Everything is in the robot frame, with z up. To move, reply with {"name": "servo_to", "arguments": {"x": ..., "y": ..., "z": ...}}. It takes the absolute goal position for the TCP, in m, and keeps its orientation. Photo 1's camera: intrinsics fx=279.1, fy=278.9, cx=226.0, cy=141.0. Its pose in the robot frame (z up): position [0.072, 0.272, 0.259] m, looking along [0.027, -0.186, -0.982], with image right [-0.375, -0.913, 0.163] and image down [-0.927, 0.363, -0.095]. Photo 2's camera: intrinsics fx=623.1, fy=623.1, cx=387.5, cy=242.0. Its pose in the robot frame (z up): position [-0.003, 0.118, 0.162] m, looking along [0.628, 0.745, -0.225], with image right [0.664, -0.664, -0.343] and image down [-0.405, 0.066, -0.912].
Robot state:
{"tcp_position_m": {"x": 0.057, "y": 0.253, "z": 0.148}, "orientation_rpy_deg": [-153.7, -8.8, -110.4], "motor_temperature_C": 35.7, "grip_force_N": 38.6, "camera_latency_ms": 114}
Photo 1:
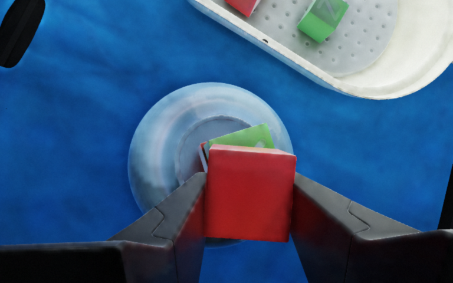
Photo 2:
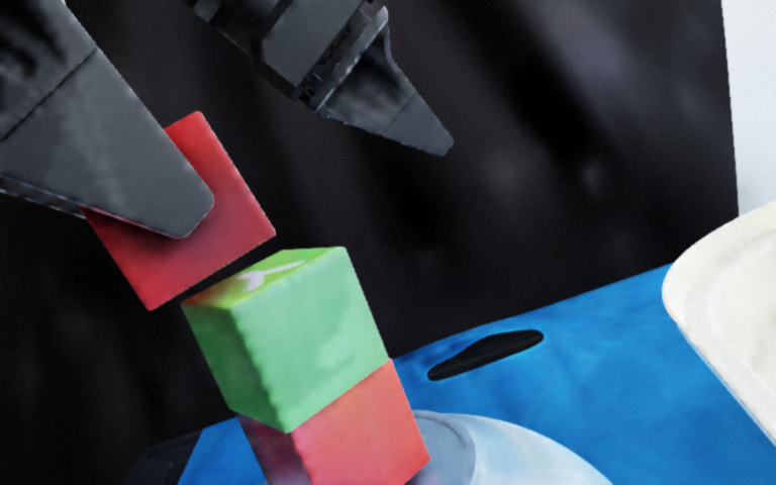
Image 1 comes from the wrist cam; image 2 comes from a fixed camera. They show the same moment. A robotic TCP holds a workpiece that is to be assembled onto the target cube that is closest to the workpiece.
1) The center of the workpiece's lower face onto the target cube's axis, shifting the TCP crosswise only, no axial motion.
{"name": "servo_to", "arguments": {"x": 0.063, "y": 0.246, "z": 0.148}}
